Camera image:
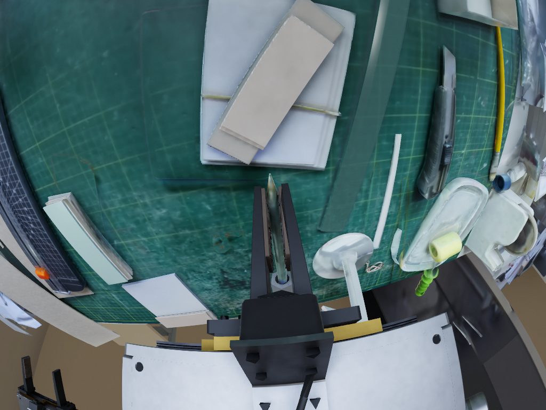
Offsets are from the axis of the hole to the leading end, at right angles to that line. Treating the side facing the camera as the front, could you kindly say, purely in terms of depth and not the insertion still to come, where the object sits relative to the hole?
In front of it
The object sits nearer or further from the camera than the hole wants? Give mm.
Nearer, 2.5 mm.
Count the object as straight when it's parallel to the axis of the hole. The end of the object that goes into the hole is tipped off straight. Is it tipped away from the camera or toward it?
away
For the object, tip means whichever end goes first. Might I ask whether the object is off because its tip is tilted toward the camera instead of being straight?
No
